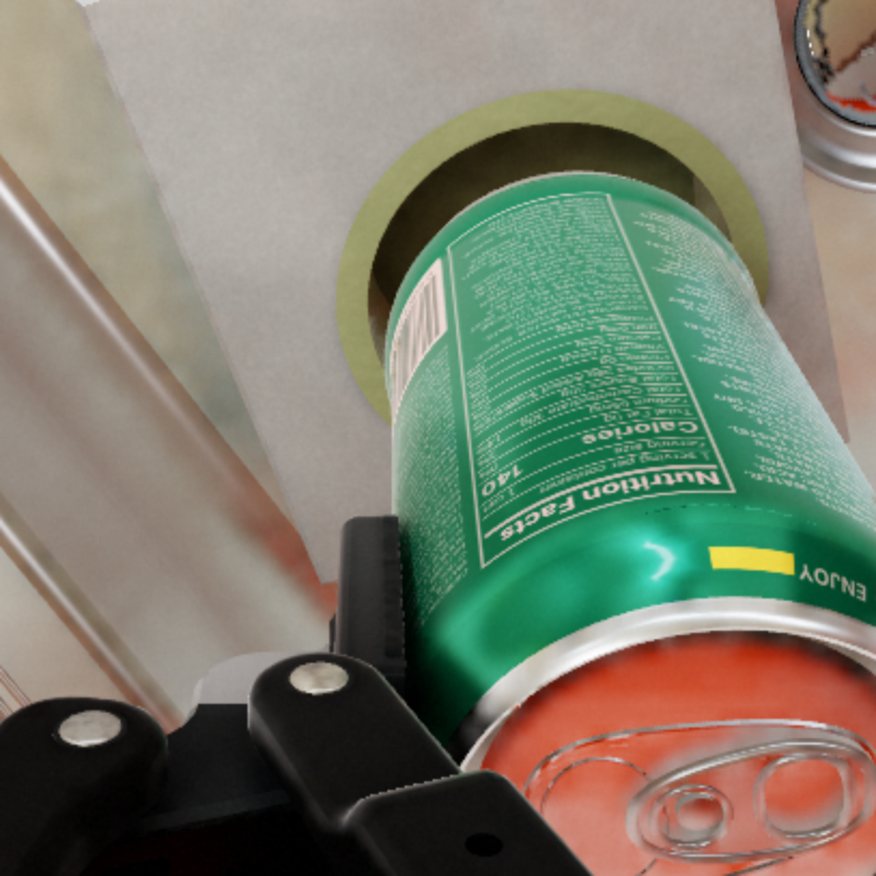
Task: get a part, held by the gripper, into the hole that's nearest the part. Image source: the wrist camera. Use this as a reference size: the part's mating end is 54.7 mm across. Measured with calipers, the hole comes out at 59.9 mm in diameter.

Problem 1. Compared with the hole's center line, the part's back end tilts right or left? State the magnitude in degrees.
left, 1 degree
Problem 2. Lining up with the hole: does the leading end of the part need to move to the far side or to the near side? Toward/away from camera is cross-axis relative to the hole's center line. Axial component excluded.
far side
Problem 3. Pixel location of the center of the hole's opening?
[551, 300]
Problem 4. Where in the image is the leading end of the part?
[565, 331]
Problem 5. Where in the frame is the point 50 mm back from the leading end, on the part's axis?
[615, 517]
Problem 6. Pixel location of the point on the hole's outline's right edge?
[733, 245]
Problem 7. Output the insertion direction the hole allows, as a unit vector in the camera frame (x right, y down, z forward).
[-0.02, -0.53, 0.85]
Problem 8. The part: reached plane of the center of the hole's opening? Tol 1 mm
no
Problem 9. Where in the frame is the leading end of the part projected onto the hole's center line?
[567, 355]
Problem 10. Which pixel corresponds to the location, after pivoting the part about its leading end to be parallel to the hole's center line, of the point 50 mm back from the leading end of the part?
[621, 520]
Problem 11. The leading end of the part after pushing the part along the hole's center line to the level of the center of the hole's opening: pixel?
[549, 277]
